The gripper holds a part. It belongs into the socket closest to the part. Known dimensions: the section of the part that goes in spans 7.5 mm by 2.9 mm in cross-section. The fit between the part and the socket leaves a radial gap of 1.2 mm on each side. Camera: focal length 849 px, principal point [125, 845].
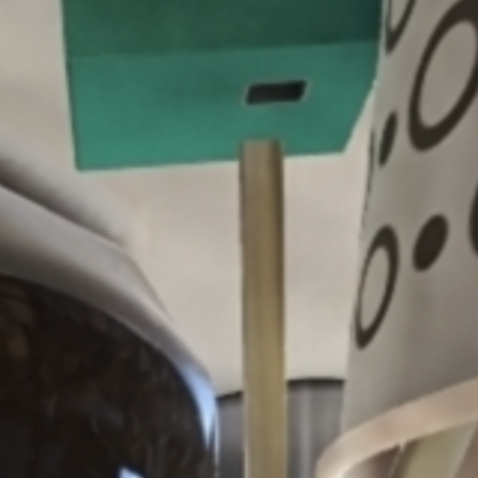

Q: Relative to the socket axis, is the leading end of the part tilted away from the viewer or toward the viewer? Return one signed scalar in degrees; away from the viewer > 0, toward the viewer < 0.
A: 0
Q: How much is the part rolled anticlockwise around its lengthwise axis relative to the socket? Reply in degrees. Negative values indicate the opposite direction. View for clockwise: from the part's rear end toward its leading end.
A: -2
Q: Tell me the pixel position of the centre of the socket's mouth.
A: [275, 92]
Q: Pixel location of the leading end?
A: [261, 144]
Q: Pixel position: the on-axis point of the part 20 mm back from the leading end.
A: [263, 276]
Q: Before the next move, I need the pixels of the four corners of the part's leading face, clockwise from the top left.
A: [241, 140], [284, 139], [280, 148], [238, 150]
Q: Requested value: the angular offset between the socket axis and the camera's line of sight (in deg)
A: 62
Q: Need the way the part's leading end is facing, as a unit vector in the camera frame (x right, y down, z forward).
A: [-0.06, -0.97, -0.22]
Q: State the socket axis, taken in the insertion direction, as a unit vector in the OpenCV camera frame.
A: [-0.06, -0.97, -0.22]
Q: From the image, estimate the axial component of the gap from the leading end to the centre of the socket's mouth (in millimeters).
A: 9
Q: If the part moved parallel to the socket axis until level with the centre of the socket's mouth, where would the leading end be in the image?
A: [259, 84]
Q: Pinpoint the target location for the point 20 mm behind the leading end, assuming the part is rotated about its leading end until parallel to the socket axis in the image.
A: [264, 276]
